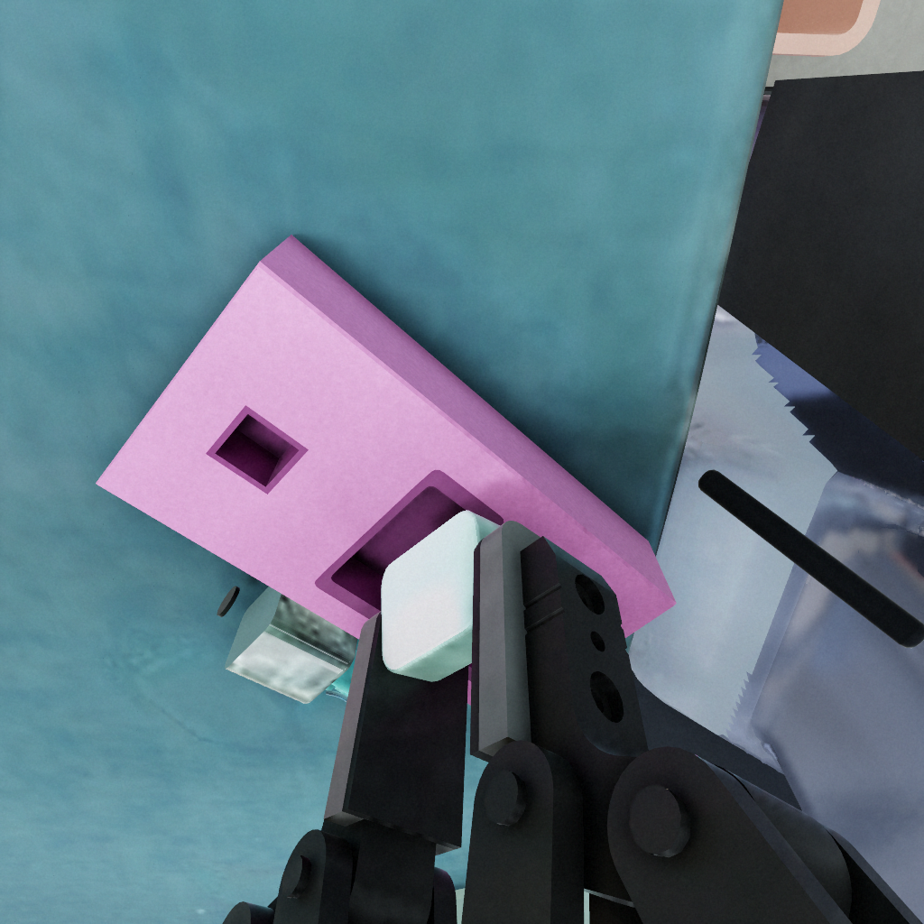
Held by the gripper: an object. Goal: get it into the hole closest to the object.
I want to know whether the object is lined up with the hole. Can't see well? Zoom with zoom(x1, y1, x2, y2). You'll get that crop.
zoom(230, 360, 620, 750)
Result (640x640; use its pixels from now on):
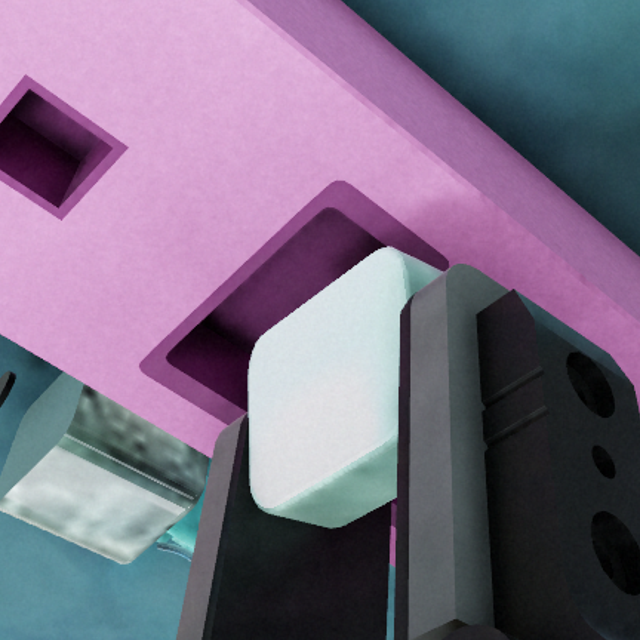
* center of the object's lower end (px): [347, 309]
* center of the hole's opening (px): [288, 317]
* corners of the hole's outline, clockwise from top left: [160, 358], [328, 202], [423, 274], [254, 417]
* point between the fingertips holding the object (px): [395, 434]
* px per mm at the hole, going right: 7.9
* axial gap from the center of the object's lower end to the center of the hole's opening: 7.7 mm
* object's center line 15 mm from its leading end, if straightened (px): [346, 402]
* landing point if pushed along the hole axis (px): [348, 268]
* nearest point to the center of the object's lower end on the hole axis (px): [284, 359]
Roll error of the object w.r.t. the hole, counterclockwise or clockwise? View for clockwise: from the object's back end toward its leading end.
counterclockwise
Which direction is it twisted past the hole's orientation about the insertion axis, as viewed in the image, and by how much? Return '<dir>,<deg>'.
counterclockwise,2
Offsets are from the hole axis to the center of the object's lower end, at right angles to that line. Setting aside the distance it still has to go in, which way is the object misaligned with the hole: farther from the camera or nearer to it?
Nearer
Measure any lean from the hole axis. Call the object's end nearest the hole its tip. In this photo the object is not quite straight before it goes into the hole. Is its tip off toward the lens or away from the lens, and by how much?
Toward the lens, 16°
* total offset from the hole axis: 10.8 mm
